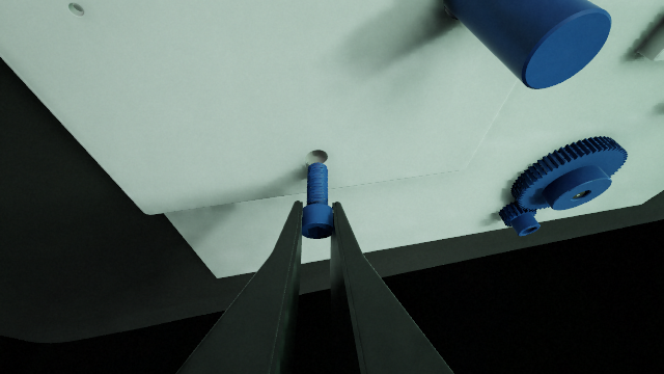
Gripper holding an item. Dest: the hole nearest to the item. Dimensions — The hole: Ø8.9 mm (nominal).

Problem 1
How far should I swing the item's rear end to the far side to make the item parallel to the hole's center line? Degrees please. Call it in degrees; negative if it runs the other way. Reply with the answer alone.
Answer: -1.0

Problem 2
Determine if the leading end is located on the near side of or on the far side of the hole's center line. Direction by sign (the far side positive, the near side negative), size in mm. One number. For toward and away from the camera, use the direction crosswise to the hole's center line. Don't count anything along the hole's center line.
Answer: 3

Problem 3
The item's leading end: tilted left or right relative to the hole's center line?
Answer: right

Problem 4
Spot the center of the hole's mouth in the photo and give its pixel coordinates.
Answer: x=316, y=158

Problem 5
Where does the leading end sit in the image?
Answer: x=317, y=168

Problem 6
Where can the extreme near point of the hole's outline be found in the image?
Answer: x=314, y=150

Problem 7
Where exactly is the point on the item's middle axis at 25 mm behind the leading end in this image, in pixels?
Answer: x=317, y=223

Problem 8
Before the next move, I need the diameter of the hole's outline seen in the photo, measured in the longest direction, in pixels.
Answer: 22 px

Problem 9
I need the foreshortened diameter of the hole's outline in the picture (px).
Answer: 15 px

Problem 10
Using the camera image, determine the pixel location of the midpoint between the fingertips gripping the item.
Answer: x=318, y=214

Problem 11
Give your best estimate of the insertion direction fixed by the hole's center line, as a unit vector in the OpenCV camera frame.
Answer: [-0.19, -0.79, 0.59]

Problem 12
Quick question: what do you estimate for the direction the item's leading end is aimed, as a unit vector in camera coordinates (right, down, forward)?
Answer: [-0.03, -0.82, 0.57]

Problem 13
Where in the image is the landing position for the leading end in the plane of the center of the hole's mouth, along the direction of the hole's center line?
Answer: x=316, y=164

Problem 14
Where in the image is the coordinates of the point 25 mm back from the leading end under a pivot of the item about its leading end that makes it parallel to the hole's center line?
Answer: x=329, y=221
